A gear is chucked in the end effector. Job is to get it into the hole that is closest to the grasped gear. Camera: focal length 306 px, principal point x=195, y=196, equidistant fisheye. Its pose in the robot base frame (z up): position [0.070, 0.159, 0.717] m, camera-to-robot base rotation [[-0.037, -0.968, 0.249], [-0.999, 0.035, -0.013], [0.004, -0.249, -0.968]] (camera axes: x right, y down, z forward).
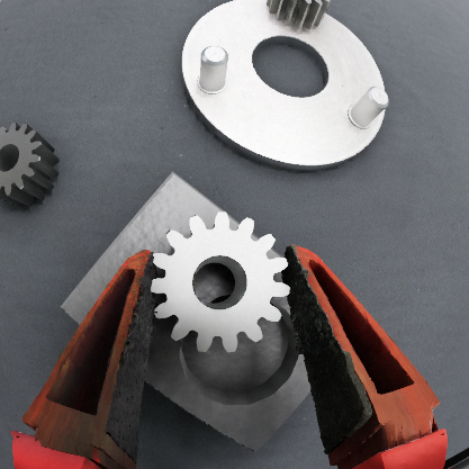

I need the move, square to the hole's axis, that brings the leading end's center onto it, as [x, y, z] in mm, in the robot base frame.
[-27.3, -9.2, 0.0]

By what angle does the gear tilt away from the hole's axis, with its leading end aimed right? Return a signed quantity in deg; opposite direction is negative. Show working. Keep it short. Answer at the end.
Leading end at x=214, y=282
20 mm back along its center line: x=218, y=282
If it were straight, that would be at x=218, y=284
The difference has a component of 0.2 px left
At about 3.3 px/mm, that's 0.2 / 3.3 = 0.1 mm
Its back end leans asin(0.1 / 20) = 0° that way
Answer: 0

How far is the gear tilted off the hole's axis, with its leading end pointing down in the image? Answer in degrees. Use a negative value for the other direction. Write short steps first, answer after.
Leading end at x=214, y=282
20 mm back along its center line: x=218, y=282
If it were straight, that would be at x=218, y=284
The difference has a component of 2.2 px up in the image
At about 3.27 px/mm, that's 2.2 / 3.27 = 0.7 mm
Its back end leans asin(0.7 / 20) = 2° that way, so its leading end points down in the image
Answer: 2

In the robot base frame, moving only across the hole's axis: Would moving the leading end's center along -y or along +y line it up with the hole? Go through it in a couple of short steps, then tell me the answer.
Move right ≈ 10.2 mm, along [-0.04, -1.00, 0.00]
Move down in the image ≈ 27.0 mm, along [-1.00, 0.04, 0.00]
y: 10.2 × -1.0 + 27.0 × 0.04 = -9.1 mm
Answer: -y

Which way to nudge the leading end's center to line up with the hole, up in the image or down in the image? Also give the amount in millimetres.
27.0 mm down

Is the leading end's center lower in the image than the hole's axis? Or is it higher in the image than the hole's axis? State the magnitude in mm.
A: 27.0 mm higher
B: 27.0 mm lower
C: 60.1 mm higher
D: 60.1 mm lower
A

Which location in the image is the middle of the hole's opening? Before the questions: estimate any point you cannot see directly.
x=241, y=351

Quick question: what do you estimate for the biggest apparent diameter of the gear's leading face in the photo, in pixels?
114

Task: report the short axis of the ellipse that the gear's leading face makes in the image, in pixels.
112

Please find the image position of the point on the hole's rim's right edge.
x=299, y=346

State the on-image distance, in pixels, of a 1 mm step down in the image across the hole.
2.5

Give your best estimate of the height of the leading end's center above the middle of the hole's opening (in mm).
1.8

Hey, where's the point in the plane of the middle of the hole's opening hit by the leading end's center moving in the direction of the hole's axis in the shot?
x=214, y=282
